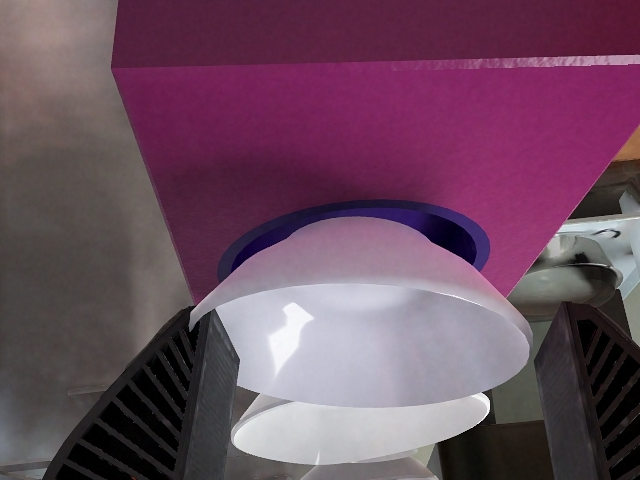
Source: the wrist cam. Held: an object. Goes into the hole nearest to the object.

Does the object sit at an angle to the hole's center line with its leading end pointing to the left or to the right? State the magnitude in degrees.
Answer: right, 7 degrees
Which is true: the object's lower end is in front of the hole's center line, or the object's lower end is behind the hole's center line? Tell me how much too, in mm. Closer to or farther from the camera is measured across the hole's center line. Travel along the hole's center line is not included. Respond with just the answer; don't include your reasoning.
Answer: in front, 19.0 mm
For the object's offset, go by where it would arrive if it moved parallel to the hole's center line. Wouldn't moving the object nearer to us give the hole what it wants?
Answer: No
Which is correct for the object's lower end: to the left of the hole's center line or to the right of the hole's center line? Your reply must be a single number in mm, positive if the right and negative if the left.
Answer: 1.4
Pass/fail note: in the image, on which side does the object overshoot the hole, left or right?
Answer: Right
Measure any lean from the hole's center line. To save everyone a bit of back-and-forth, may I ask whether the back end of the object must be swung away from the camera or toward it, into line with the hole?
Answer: Away
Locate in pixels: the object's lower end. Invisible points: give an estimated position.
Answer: (357, 259)
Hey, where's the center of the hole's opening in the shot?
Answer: (353, 271)
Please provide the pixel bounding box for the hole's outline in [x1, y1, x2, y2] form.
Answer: [230, 207, 476, 316]
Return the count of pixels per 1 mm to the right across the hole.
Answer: 3.9
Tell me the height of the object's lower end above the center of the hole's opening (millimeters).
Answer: 6.0 mm
